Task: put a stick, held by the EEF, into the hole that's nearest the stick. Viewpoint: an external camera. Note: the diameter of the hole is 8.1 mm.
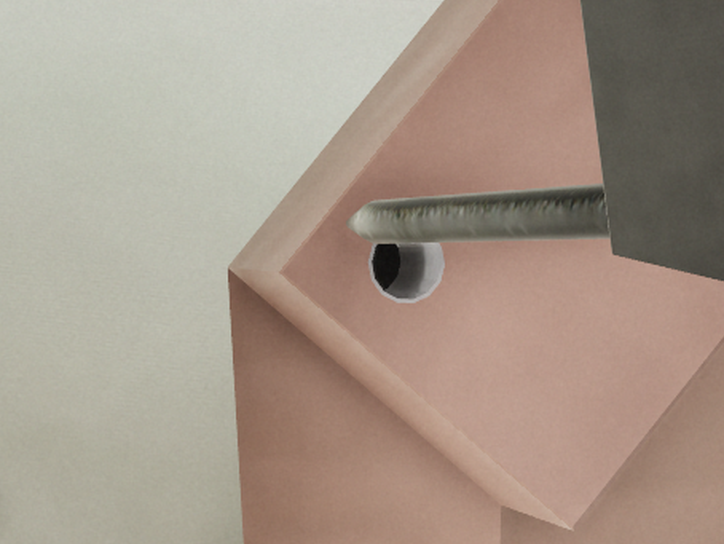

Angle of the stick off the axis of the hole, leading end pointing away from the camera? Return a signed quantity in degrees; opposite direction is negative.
-3

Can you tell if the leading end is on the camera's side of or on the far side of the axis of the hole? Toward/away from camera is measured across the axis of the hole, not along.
camera's side

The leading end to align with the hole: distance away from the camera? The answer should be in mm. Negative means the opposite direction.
7.6

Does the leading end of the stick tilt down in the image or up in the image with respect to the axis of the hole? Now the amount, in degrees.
1° down

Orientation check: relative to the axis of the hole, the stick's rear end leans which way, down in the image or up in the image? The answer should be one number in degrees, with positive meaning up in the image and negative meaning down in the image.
1

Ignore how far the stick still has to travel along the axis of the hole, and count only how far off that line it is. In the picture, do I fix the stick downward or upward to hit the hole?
Fix it downward in the picture.
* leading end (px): (350, 223)
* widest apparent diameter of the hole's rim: 72 px
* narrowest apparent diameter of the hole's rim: 67 px
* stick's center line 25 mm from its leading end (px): (436, 219)
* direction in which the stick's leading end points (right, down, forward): [-0.30, -0.11, 0.95]
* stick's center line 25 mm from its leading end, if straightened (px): (423, 224)
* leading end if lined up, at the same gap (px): (413, 263)
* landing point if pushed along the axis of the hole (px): (343, 223)
